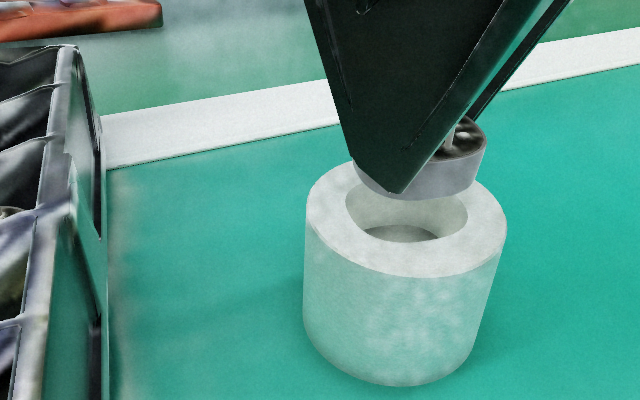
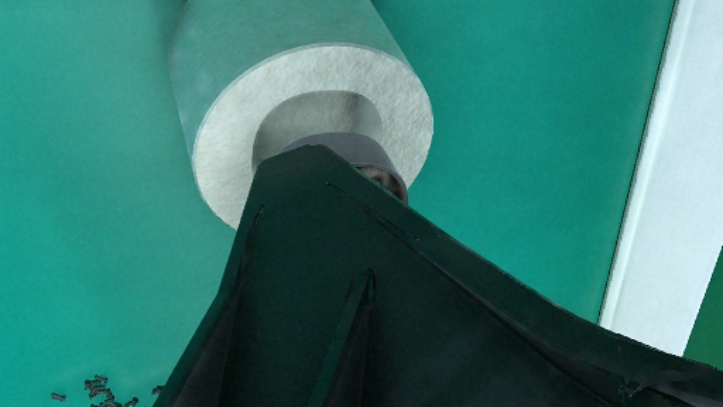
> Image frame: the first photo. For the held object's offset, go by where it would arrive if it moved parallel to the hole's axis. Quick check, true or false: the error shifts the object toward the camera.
True
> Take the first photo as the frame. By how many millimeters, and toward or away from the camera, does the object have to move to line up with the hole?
2.2 mm away from the camera.
